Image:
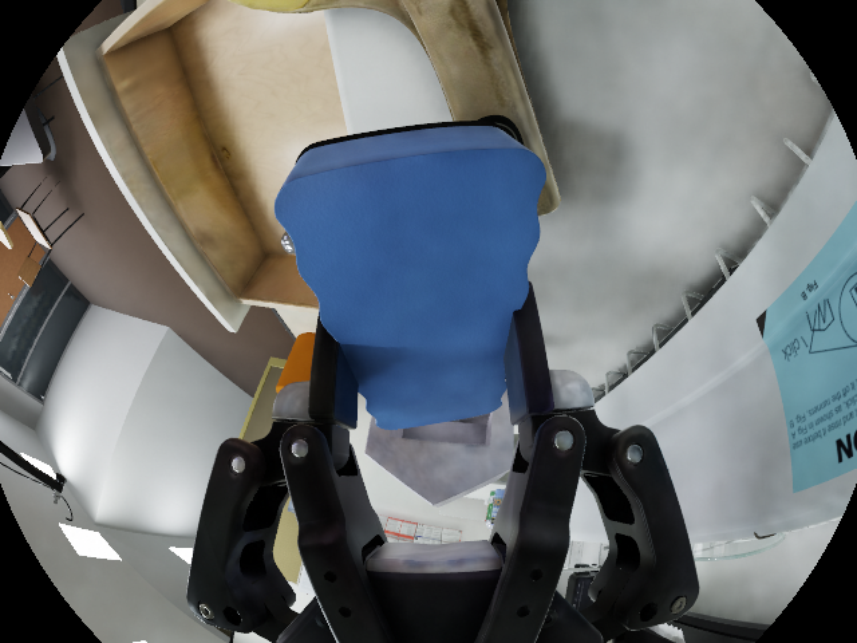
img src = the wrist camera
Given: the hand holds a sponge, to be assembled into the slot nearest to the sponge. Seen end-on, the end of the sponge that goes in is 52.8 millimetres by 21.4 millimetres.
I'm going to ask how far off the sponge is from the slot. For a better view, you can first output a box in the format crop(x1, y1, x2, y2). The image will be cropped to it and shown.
crop(210, 0, 720, 510)
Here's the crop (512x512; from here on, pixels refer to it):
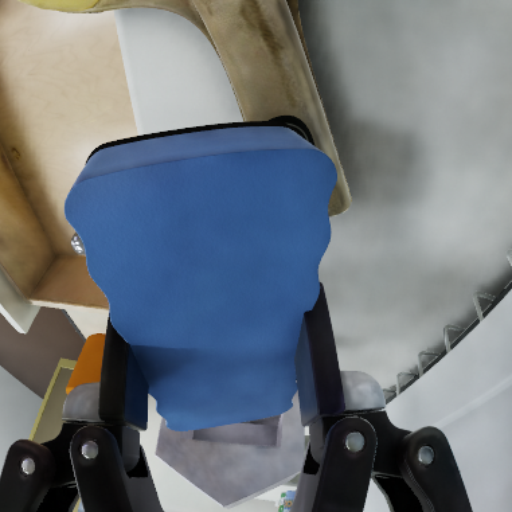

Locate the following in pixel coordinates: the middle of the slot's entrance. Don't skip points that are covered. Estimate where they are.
(232, 423)

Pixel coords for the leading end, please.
(228, 402)

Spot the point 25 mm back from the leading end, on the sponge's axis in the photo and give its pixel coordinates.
(224, 371)

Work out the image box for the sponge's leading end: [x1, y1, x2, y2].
[174, 372, 285, 433]

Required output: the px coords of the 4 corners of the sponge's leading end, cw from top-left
(174, 389), (273, 372), (285, 414), (178, 433)

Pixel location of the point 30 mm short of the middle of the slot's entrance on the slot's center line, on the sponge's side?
(228, 404)

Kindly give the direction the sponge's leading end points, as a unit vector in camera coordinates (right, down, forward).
[0.08, 0.66, 0.75]

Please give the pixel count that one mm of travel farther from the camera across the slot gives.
1.8

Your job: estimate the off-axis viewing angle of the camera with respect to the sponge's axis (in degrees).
27.2

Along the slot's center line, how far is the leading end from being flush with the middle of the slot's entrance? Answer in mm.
Hard to tell from this far: about 27 to 45 mm. A closer look would help.

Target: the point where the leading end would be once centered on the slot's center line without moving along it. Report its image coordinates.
(228, 402)

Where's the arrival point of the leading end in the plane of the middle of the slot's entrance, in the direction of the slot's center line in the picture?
(231, 423)

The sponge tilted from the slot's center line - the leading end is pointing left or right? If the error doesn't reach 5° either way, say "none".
none

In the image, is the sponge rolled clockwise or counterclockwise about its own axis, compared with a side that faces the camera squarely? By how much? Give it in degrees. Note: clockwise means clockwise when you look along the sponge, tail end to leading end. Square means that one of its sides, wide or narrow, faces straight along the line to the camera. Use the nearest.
3.3° counterclockwise

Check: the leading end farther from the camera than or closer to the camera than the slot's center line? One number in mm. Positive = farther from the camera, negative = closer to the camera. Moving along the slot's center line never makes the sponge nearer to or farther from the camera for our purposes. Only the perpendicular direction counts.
-0.1

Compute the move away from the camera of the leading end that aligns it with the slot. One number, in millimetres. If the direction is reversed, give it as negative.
0.1

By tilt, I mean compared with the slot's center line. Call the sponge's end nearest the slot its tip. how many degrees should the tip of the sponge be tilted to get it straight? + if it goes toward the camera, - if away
-6.7°

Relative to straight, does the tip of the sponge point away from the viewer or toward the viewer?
toward

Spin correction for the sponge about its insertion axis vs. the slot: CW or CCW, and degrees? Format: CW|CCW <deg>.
CW 15.7

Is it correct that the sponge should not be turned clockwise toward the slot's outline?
No

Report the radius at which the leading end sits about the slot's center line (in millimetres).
0.3
